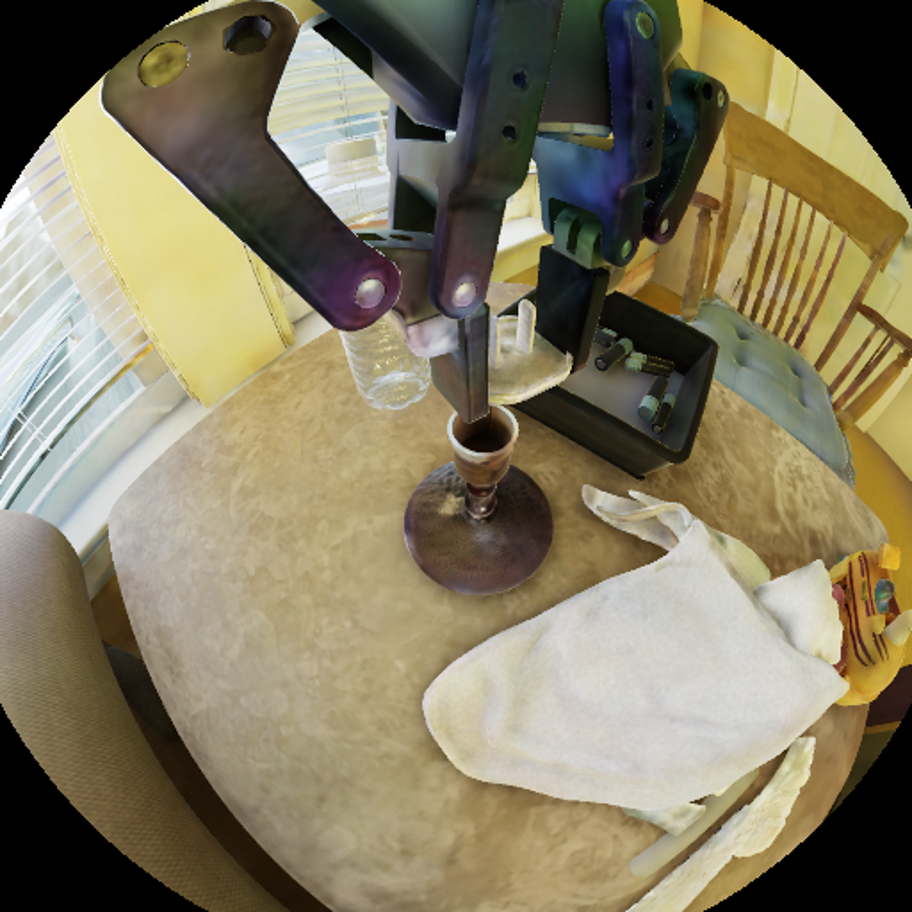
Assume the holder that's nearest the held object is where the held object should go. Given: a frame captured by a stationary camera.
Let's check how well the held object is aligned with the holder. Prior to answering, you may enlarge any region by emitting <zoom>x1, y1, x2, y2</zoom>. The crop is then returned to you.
<zoom>400, 240, 670, 510</zoom>
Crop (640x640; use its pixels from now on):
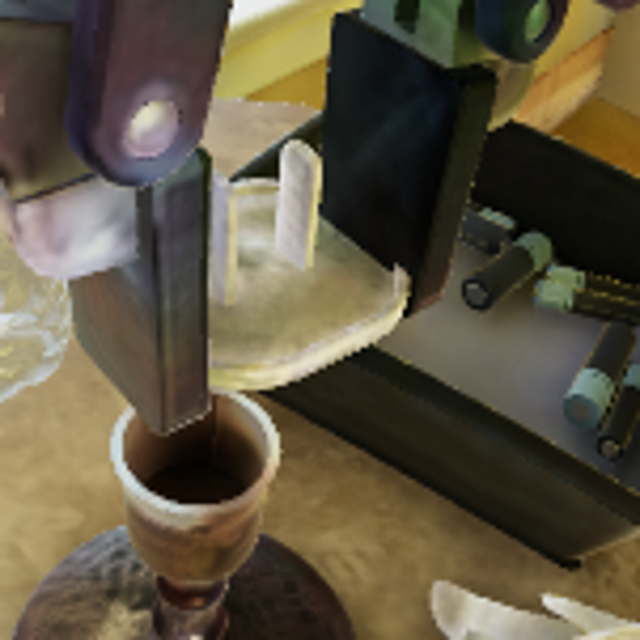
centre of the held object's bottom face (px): (254, 282)
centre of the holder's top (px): (196, 444)
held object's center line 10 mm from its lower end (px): (258, 221)
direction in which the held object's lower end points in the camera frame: [0.05, 0.56, 0.83]
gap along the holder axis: 42.2 mm
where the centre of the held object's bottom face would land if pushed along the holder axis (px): (235, 476)
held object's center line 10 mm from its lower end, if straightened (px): (260, 220)
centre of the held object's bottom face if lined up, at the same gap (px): (203, 249)

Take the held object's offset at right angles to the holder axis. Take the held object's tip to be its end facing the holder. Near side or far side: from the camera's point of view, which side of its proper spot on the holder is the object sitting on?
Near side

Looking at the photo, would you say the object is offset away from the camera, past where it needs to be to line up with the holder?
No

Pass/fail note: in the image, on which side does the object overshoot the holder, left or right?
Right

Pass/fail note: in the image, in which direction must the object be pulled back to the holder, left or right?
Left
